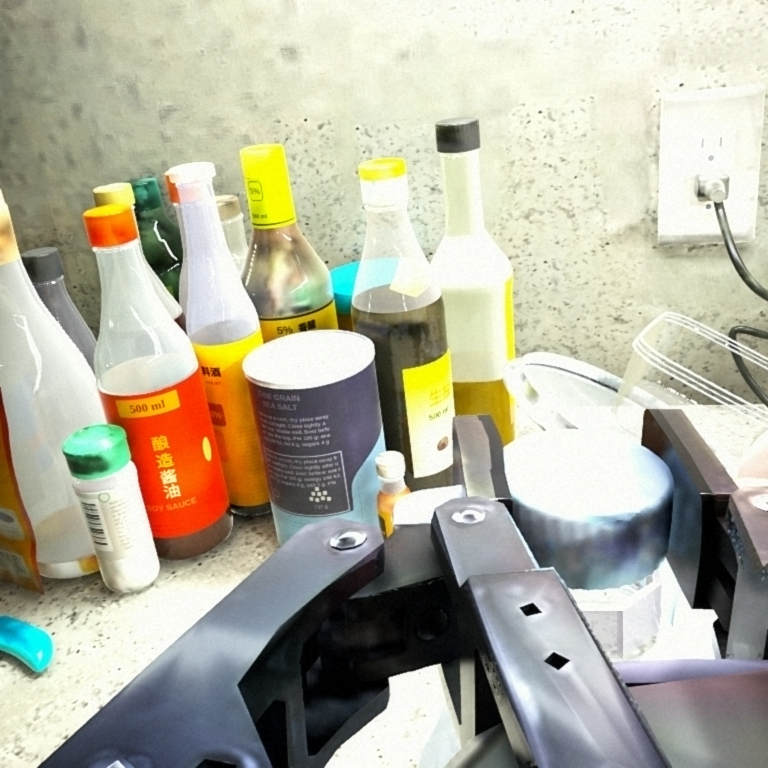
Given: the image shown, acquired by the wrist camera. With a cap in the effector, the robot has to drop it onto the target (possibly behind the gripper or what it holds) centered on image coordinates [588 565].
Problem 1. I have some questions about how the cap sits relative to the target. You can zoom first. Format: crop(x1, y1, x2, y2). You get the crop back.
crop(438, 400, 768, 730)
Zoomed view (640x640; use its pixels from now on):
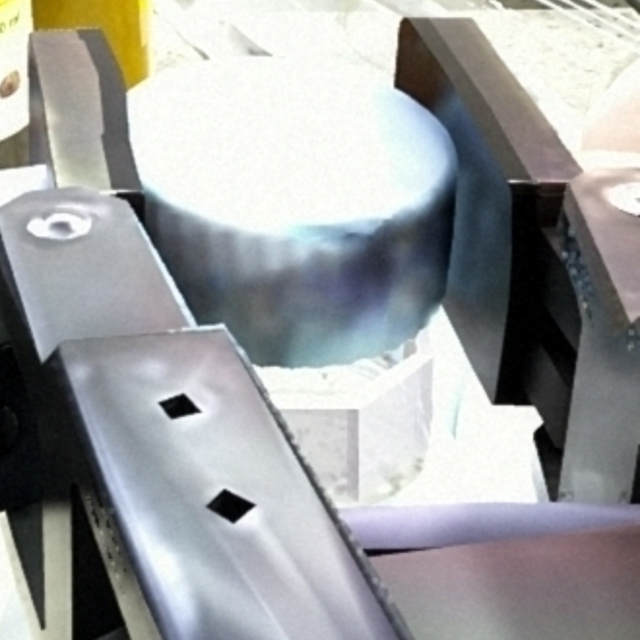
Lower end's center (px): [267, 263]
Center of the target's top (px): [292, 320]
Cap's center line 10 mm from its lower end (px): [273, 174]
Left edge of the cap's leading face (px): [96, 249]
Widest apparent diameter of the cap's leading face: 350 px
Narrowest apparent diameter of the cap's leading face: 195 px
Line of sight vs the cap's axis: 55.6 deg
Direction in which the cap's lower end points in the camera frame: [0.04, 0.91, 0.42]
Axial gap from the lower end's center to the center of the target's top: 7 mm
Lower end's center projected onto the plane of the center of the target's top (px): [268, 320]
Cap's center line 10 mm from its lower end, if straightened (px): [265, 174]
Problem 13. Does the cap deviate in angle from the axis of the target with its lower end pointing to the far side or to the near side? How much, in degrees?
1.0 deg to the near side
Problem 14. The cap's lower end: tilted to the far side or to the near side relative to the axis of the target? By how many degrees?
1.0 deg to the near side
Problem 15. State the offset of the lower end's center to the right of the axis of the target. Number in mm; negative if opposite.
-2
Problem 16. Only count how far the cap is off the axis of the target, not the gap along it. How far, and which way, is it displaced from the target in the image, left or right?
2 mm left
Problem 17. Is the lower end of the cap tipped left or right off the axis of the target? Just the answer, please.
Left
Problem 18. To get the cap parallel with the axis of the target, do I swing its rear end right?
No
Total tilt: 4.3 deg
